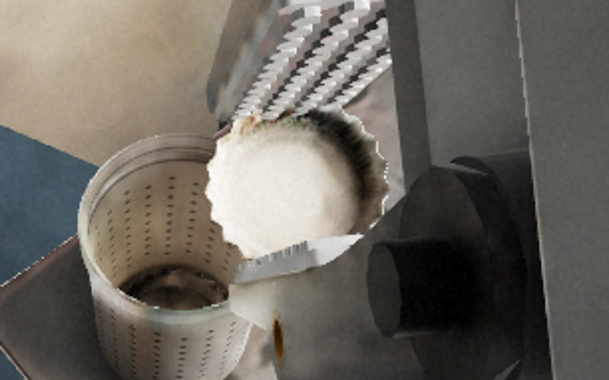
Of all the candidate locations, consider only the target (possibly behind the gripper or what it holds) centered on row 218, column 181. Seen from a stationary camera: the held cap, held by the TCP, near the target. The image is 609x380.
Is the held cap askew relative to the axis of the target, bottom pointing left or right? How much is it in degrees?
6 degrees left
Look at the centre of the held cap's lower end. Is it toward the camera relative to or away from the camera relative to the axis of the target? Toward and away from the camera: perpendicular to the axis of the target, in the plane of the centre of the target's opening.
away
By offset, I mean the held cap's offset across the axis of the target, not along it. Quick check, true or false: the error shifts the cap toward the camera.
False
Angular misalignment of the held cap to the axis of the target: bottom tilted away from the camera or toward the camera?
away
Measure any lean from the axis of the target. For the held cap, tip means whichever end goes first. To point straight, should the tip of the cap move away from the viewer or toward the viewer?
toward
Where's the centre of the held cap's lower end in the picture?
(288, 189)
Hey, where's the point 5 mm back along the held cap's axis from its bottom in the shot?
(295, 185)
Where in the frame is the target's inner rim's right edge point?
(284, 235)
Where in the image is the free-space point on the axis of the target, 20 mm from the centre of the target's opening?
(186, 155)
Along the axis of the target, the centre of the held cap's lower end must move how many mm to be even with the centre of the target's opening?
7.7 mm
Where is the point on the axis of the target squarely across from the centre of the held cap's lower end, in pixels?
(183, 196)
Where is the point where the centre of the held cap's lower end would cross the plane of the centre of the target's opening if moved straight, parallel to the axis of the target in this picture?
(281, 212)
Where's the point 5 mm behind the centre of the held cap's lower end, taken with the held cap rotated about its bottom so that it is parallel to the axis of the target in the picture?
(294, 173)
